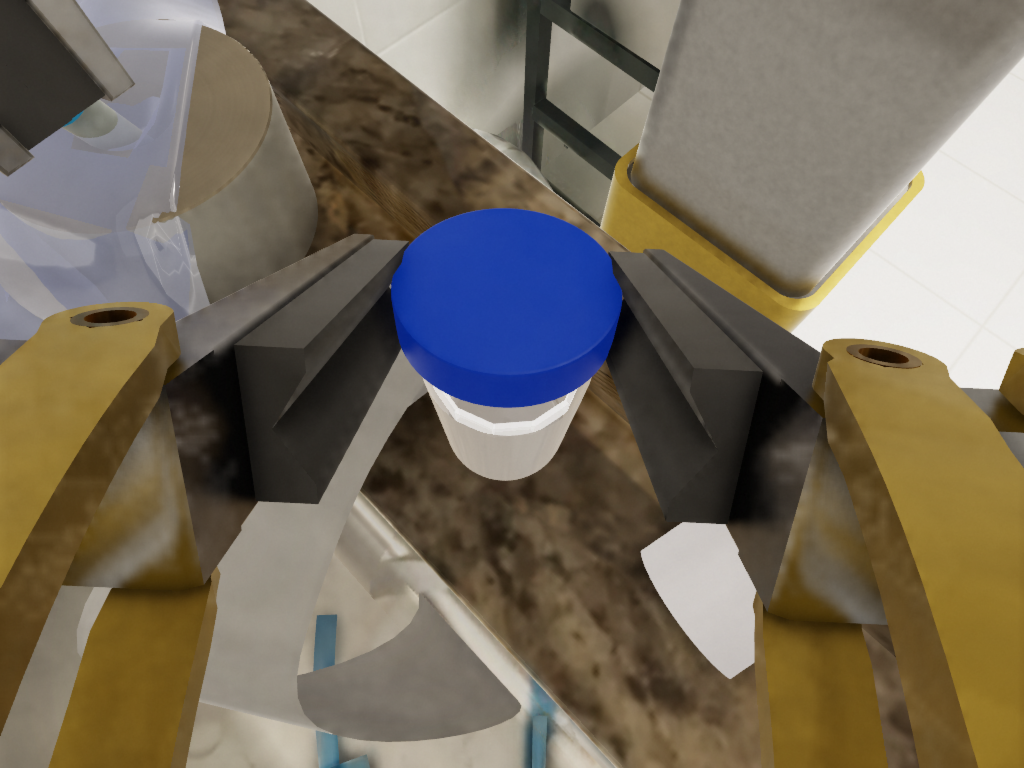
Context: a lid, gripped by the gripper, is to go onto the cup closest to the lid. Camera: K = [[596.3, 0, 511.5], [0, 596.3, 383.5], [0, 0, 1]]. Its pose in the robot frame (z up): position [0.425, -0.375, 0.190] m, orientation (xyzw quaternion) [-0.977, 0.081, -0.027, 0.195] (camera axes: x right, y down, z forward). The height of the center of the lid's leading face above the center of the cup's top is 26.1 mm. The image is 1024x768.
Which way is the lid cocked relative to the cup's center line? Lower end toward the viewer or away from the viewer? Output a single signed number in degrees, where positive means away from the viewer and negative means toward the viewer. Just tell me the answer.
-12
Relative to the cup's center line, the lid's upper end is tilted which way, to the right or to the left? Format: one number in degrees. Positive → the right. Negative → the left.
1
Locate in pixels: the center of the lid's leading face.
(506, 316)
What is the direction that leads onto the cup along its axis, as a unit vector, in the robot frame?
[0.00, 0.00, -1.00]
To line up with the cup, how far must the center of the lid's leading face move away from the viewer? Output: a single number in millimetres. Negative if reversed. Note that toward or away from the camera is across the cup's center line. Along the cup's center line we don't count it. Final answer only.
3.4
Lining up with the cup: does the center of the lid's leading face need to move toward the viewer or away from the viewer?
Away
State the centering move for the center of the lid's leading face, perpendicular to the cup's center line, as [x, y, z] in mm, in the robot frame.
[1.1, 3.2, 0.0]
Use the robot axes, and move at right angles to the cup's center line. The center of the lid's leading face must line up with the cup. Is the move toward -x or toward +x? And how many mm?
+x, 1.1 mm
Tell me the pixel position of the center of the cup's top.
(507, 355)
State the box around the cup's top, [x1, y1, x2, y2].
[430, 289, 583, 428]
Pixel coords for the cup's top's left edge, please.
(428, 353)
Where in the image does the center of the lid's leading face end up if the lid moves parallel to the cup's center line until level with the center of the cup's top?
(504, 367)
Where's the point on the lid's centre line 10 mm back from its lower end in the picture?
(507, 282)
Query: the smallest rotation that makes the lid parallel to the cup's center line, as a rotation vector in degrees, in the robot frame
[12, -3, 0]
